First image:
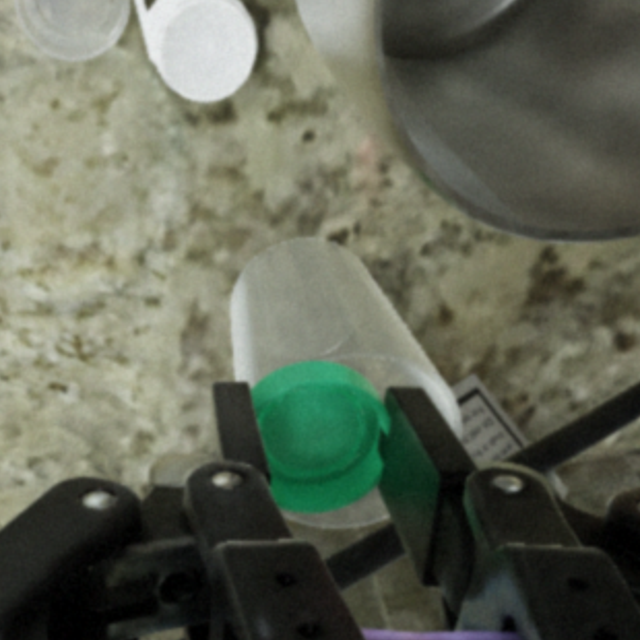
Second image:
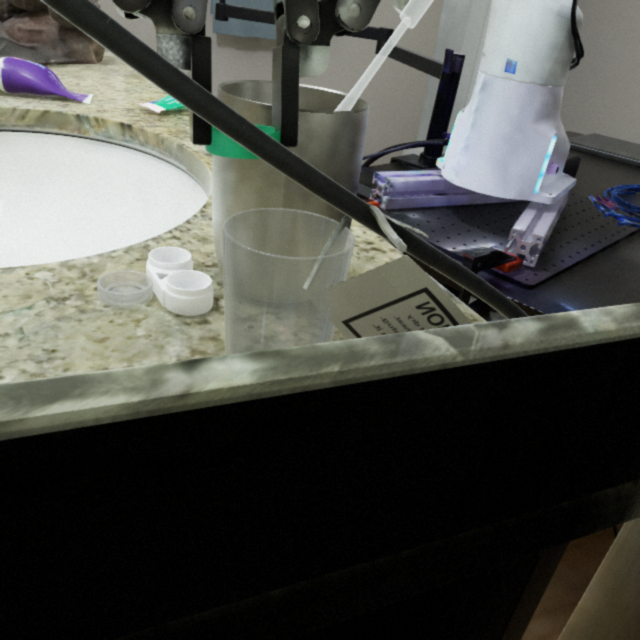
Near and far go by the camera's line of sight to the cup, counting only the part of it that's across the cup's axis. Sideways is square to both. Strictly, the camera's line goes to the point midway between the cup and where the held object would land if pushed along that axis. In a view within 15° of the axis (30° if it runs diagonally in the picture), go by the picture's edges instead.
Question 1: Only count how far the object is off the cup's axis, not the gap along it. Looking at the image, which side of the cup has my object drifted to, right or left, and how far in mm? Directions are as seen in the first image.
Left, 7.2 mm

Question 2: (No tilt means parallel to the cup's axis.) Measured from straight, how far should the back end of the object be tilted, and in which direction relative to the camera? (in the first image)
5°, away from the camera

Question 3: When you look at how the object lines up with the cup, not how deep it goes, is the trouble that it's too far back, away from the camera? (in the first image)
No

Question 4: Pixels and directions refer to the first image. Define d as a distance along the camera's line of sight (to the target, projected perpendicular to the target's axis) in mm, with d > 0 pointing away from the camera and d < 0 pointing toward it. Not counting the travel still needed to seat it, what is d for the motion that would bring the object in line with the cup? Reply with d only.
27.9

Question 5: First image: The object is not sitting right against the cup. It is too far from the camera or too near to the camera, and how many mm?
Too near to the camera, by 27.9 mm.
